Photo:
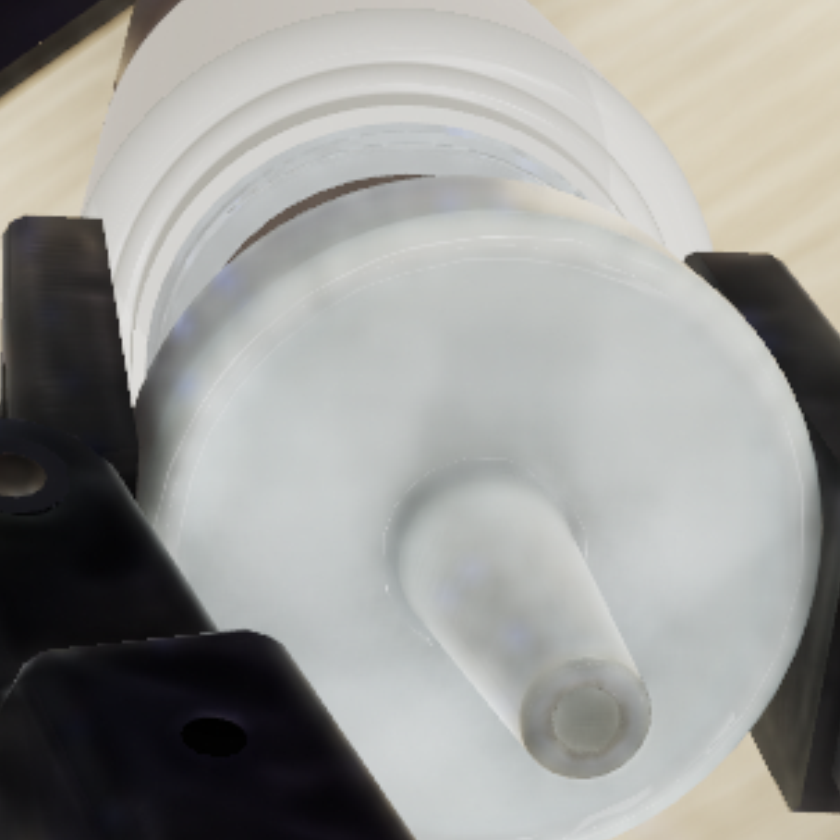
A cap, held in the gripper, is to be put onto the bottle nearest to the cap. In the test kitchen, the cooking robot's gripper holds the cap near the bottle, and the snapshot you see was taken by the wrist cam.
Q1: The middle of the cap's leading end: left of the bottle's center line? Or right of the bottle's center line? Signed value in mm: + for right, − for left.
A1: 0.8

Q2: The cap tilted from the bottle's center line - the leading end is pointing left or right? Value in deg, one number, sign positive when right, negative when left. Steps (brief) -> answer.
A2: Leading end at (445,495)
30 mm back along its center line: (569,688)
If it were straight, that would be at (502,698)
The difference has a component of 67.6 px right
At about 20.71 px/mm, that's 67.6 / 20.71 = 3.3 mm
Its tail end leans asin(3.3 / 30) = 6° that way, so its leading end points left
So: -6

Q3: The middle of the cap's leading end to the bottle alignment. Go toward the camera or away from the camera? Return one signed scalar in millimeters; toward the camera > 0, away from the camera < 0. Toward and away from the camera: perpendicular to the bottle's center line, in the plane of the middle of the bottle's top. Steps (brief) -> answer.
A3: Leading end at (445,495), bottle at (404,391)
Gap along the axis ≈ 18.2 mm
Pushed straight on, it lands at (420,408)
Its miss has a component of 20.7 px away from the camera
Scale that way ≈ 14.1 px/mm
Offset = 20.7 / 14.1 = 1.5 mm
So: 1.5
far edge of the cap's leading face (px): (524,788)
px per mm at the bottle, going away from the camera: 14.1
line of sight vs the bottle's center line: 17 degrees
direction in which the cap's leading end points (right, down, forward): [-0.05, -0.19, 0.98]
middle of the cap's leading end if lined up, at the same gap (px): (427,476)
